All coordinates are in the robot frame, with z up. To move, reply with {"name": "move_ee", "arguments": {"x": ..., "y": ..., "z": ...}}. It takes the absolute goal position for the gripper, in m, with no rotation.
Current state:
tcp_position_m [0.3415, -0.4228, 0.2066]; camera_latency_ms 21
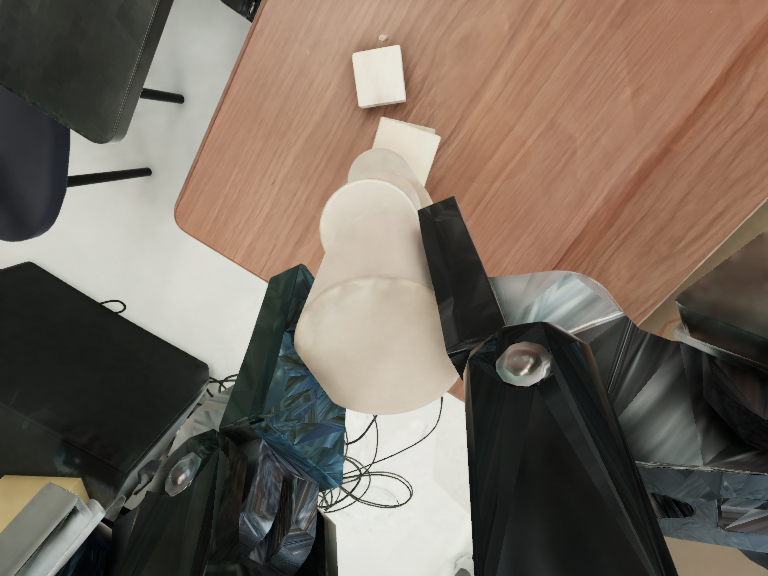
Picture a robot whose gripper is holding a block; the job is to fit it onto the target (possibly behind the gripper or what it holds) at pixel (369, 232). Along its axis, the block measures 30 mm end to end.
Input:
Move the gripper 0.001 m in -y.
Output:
{"name": "move_ee", "arguments": {"x": 0.3415, "y": -0.4238, "z": 0.2066}}
